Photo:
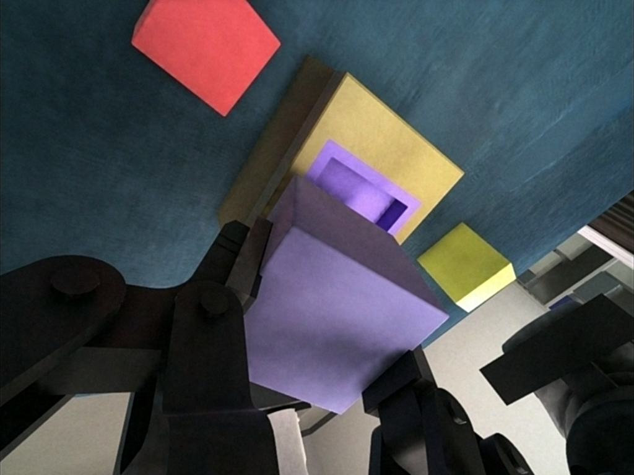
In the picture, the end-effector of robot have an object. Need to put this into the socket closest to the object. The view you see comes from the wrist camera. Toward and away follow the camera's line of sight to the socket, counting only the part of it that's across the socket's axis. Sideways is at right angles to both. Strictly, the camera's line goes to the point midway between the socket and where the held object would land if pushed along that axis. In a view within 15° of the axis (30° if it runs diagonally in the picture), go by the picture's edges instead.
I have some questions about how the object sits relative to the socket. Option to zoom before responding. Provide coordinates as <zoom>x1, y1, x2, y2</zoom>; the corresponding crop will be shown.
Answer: <zoom>100, 50, 460, 410</zoom>
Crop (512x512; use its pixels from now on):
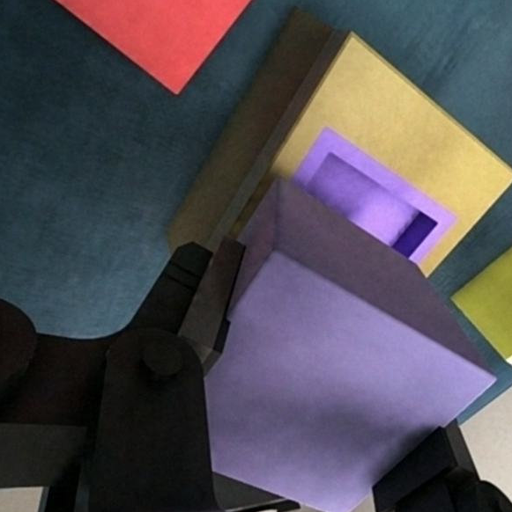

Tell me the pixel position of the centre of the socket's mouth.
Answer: (344, 248)

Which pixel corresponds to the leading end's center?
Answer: (304, 286)

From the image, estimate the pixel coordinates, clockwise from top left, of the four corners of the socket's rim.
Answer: (329, 150), (438, 222), (355, 320), (247, 274)

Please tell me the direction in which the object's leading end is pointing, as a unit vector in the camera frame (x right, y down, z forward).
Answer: [-0.06, -0.44, 0.89]

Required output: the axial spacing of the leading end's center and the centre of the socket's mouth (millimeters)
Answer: 20

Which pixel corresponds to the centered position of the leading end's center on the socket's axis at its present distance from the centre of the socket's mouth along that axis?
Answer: (361, 279)

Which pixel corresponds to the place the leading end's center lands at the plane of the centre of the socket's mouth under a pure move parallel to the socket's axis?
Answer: (293, 253)

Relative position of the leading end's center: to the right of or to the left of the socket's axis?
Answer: Left

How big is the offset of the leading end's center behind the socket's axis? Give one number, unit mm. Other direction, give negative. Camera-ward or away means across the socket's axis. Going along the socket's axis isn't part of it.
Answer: -7

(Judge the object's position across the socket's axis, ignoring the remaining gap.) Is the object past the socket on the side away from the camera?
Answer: No

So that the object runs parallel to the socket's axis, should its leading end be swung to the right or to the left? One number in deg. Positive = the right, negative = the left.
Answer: -5

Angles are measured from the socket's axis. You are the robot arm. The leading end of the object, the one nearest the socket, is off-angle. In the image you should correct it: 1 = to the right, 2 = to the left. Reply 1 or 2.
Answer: 2

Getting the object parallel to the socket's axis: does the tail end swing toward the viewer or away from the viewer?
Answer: Away

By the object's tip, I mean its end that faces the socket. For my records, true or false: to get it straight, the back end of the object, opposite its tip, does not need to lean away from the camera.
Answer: False
